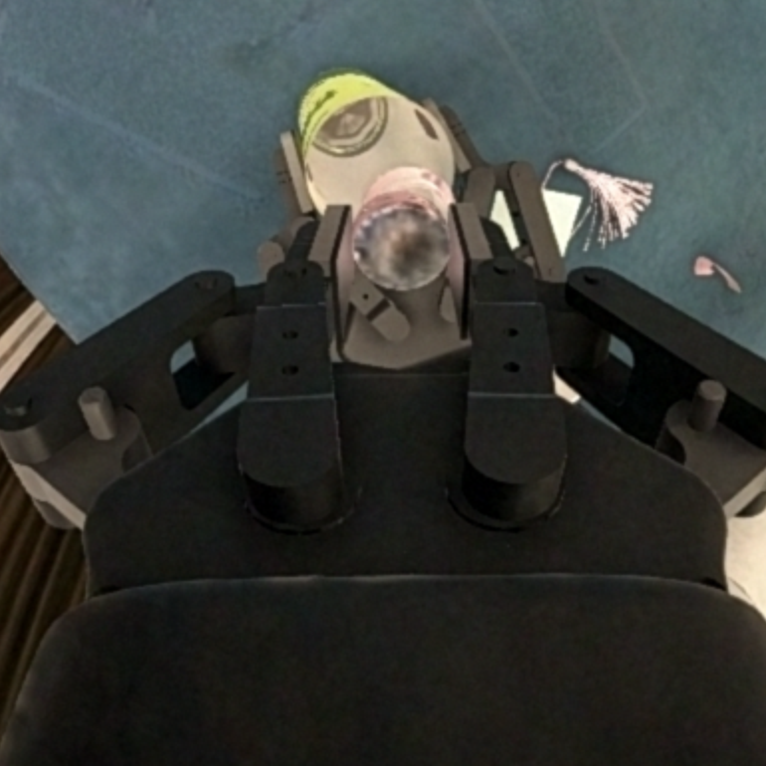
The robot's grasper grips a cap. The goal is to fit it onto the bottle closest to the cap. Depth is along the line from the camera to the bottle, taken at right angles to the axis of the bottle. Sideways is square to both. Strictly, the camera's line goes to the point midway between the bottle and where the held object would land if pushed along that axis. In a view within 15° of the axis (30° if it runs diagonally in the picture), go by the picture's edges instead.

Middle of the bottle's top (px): (414,220)
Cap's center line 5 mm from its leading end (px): (399,243)
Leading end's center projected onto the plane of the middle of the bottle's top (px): (394,222)

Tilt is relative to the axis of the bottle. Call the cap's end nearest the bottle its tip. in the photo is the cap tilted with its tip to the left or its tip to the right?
right

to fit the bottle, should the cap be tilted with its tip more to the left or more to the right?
left
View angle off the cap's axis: 26°
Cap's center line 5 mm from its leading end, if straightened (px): (402,241)

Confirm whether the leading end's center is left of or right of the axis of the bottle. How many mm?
Left, 5.9 mm

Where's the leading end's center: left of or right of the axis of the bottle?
Left
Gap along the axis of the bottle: 12.7 mm
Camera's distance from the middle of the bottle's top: 17.5 cm
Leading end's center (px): (400,235)
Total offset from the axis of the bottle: 6.3 mm
